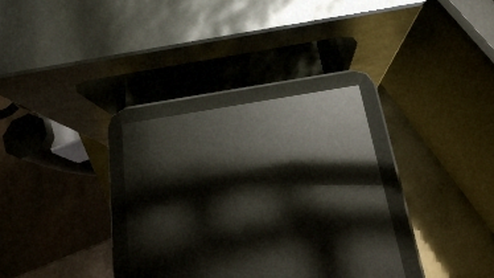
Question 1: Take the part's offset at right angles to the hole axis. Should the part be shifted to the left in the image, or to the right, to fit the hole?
It should be shifted to the left.
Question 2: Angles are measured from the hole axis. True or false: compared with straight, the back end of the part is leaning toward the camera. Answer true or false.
false
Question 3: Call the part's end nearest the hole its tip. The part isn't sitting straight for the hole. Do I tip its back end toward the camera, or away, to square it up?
Toward
